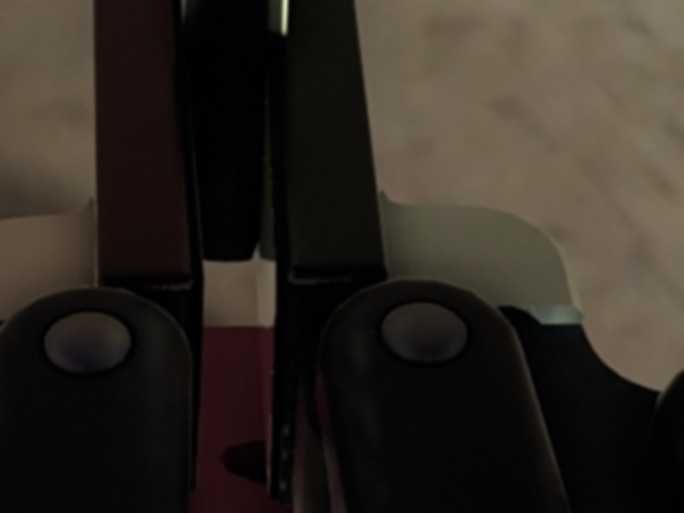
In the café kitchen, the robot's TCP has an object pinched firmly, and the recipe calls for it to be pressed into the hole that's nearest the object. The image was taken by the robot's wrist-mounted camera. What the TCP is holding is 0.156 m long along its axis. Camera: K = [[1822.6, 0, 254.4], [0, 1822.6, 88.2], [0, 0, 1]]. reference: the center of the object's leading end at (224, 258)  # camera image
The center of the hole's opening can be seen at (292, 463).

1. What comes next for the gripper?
Tilt the object's back end 6 degrees further from the camera, pivoting on its leading end. Move the object 6.4 mm to the right and 2.2 mm nearer to the camera. Then guide it straight in.
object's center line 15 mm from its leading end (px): (231, 100)
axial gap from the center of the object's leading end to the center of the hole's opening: 18.1 mm
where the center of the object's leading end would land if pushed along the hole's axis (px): (215, 441)
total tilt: 6 degrees
